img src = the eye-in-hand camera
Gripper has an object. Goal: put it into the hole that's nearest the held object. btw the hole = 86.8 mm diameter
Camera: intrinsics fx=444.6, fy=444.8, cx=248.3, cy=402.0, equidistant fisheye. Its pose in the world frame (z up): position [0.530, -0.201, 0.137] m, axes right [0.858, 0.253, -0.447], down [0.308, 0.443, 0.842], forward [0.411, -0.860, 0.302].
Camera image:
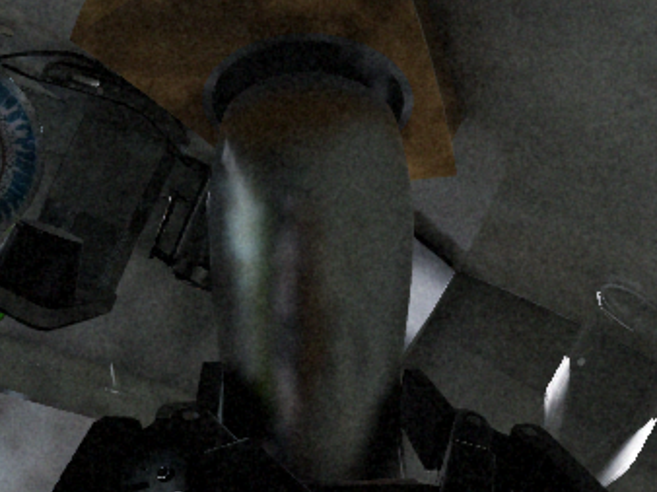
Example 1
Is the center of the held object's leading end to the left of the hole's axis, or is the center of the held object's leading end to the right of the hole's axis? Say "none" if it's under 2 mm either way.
none
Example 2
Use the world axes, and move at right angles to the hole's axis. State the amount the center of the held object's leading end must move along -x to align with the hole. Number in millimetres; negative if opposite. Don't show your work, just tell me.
4
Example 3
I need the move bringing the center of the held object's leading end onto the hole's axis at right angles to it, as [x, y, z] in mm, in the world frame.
[-3.7, 5.1, -1.6]
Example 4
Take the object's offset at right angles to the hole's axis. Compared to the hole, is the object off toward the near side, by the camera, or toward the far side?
Toward the far side, 7 mm.
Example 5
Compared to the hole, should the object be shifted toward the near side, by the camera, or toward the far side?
Toward the near side, 7 mm.
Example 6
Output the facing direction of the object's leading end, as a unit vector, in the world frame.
[-0.27, -0.45, -0.85]
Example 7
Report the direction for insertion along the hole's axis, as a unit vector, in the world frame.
[-0.27, -0.46, -0.85]
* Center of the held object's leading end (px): [309, 125]
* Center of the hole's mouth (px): [307, 107]
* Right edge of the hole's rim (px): [402, 111]
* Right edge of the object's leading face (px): [392, 128]
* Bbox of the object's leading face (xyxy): [225, 70, 392, 166]
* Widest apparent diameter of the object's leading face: 168 px
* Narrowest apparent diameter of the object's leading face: 96 px
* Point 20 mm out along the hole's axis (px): [308, 141]
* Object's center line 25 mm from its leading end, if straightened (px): [310, 168]
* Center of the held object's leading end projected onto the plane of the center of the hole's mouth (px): [308, 115]
